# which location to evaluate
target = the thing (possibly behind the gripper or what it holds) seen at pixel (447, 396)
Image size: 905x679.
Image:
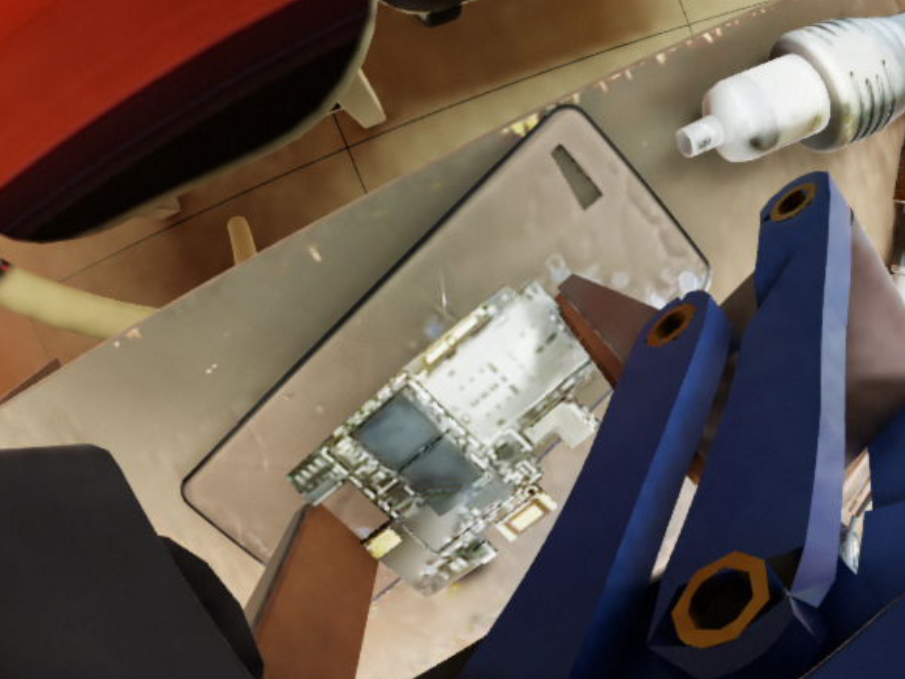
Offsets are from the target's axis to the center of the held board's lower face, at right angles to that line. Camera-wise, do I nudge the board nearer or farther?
farther
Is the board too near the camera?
Yes
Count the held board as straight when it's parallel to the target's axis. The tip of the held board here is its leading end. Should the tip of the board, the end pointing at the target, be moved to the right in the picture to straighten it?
No
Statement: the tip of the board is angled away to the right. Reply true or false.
true
